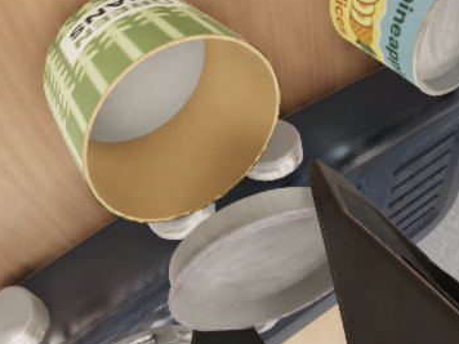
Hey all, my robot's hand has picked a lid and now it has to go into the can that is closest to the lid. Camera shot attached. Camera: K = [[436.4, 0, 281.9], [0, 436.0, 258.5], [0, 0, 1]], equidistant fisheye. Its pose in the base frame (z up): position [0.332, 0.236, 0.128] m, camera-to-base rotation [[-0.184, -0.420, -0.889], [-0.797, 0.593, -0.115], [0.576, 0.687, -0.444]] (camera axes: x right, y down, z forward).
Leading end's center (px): (261, 251)
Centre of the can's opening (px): (189, 137)
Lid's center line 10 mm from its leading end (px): (272, 278)
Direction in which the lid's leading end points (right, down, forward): [-0.36, -0.81, 0.46]
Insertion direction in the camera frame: [-0.58, -0.69, 0.44]
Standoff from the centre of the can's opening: 26 mm
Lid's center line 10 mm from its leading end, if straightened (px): (279, 274)

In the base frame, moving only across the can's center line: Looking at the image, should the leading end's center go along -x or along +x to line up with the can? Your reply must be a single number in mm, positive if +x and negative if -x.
+32

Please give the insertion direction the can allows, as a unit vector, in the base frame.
[0.00, 0.00, -1.00]

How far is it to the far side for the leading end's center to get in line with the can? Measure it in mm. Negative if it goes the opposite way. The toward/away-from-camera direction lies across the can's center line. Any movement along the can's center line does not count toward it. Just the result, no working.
-31

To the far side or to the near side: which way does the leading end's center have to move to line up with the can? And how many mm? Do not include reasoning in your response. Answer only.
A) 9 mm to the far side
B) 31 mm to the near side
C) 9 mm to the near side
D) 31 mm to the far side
B

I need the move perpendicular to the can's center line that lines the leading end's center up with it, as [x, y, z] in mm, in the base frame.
[31.9, -1.4, 0.0]

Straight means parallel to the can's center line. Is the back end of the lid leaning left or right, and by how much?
Left, 14°

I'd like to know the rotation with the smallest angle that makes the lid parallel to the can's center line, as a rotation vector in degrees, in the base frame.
[14, 0, 0]
